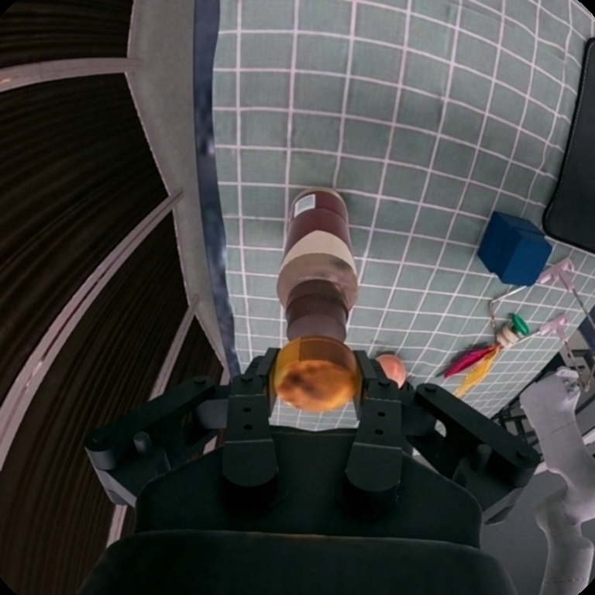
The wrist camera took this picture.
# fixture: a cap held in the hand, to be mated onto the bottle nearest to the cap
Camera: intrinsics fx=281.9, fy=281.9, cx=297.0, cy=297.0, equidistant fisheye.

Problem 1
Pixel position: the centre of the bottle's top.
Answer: [316, 336]
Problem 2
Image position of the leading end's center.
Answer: [316, 364]
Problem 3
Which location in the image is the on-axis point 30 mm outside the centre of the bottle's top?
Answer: [315, 381]
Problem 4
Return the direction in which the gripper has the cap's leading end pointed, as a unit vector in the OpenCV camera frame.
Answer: [0.07, -0.52, 0.85]
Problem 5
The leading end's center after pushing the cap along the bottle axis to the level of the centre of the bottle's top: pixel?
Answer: [316, 331]
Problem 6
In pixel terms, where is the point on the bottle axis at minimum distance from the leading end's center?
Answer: [315, 368]
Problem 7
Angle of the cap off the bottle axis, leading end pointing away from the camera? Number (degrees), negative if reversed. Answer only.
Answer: 10.0
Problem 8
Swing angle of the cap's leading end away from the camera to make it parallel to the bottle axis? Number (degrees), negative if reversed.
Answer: -10.0
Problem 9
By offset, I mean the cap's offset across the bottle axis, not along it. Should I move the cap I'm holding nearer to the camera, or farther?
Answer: I should move it farther.
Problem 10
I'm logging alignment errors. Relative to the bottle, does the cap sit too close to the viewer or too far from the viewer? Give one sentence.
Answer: It sits too close to the viewer.
